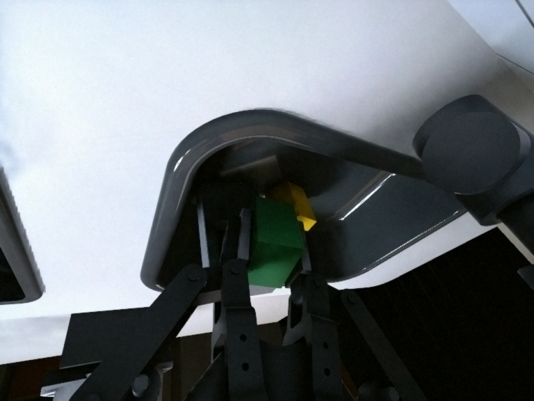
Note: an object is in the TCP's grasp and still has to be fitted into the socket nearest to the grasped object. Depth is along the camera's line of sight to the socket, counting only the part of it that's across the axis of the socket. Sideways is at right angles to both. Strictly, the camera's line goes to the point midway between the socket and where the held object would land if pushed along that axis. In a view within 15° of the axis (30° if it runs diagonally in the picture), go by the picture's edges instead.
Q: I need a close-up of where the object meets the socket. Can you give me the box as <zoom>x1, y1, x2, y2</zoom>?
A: <zoom>160, 200, 340, 380</zoom>
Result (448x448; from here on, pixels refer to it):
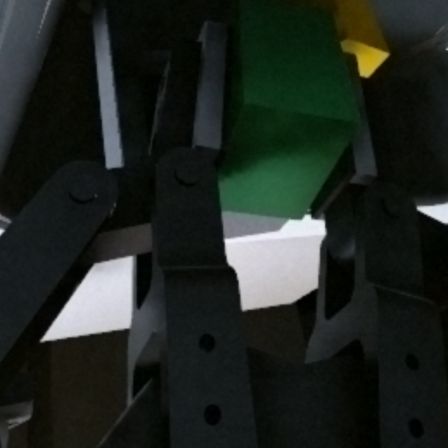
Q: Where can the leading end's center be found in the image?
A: (246, 150)
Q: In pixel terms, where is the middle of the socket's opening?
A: (194, 110)
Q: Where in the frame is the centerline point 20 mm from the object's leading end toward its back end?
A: (271, 99)
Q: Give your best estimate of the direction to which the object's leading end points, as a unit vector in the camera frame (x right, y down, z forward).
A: [-0.32, 0.77, 0.56]
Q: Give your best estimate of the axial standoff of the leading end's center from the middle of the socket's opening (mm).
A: 8
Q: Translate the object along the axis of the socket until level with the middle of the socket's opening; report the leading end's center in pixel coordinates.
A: (238, 163)
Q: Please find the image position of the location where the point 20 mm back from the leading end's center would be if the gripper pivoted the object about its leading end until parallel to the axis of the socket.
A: (271, 113)
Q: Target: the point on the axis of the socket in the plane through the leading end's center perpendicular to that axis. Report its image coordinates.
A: (201, 95)
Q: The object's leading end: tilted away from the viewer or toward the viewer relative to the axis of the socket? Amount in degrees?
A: 11° toward
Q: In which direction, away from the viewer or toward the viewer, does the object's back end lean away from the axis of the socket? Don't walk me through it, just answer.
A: Away
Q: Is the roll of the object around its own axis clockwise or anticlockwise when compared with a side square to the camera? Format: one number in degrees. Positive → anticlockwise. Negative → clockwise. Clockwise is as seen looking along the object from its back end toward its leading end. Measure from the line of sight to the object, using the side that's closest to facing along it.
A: 23
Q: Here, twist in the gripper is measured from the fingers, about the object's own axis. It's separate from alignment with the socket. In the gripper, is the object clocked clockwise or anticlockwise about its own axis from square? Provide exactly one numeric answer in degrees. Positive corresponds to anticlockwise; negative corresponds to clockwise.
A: 1
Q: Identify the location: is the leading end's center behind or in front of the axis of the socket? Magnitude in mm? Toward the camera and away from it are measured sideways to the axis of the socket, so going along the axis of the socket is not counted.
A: 8 mm in front
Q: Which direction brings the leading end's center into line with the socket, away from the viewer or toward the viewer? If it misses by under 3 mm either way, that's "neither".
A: Away
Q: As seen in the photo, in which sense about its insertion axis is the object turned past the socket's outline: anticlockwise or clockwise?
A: clockwise
